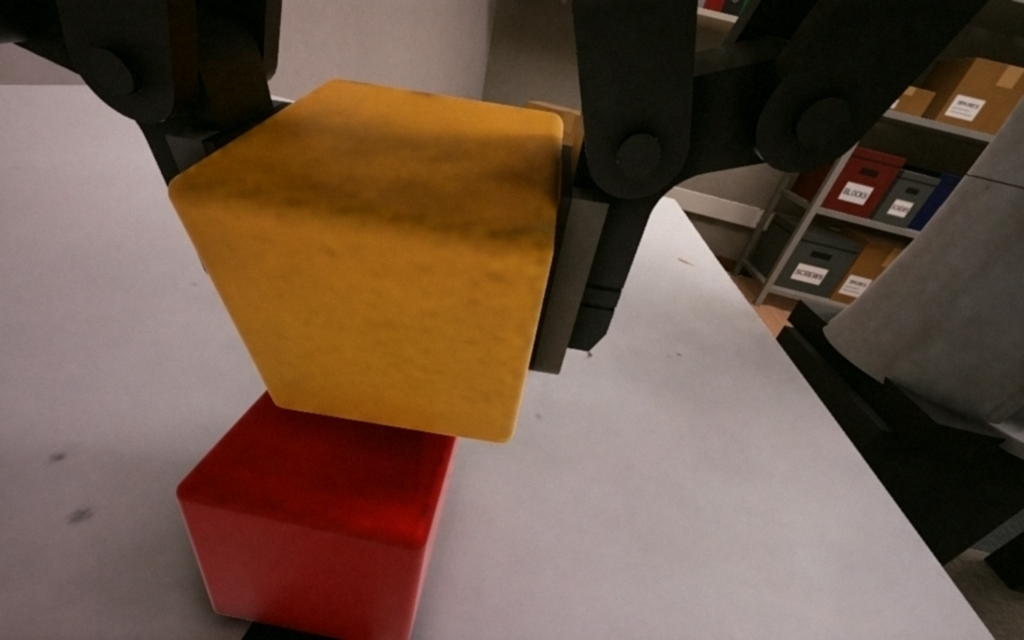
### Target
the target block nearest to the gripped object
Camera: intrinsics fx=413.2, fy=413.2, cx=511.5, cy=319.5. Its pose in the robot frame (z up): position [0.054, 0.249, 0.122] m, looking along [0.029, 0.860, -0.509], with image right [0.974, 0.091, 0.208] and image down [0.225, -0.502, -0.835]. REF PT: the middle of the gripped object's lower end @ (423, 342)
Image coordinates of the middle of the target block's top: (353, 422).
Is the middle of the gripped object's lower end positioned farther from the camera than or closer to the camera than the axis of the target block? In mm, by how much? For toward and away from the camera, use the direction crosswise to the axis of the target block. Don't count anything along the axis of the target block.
Farther, 9.4 mm
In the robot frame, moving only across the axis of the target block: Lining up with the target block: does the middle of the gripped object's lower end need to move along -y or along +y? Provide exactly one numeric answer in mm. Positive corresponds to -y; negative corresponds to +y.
13.1
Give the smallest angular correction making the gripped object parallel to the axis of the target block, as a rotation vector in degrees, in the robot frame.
[-14, 4, 0]
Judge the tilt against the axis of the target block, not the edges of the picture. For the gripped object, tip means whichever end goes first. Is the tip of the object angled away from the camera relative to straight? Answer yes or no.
yes
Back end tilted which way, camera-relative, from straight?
Toward the camera.
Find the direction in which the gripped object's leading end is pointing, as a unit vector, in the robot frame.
[0.07, 0.24, -0.97]
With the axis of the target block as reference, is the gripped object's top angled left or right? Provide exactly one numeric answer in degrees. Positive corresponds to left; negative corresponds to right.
7.9
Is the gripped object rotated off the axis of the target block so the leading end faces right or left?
Right
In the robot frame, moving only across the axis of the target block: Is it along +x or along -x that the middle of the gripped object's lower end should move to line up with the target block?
-x
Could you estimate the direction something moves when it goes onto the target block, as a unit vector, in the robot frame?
[0.00, 0.00, -1.00]
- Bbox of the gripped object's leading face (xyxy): [273, 266, 530, 449]
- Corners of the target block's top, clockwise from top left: (306, 342), (470, 379), (424, 543), (168, 488)
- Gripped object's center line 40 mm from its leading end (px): (414, 181)
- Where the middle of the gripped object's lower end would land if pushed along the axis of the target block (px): (417, 394)
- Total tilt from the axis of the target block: 14.3°
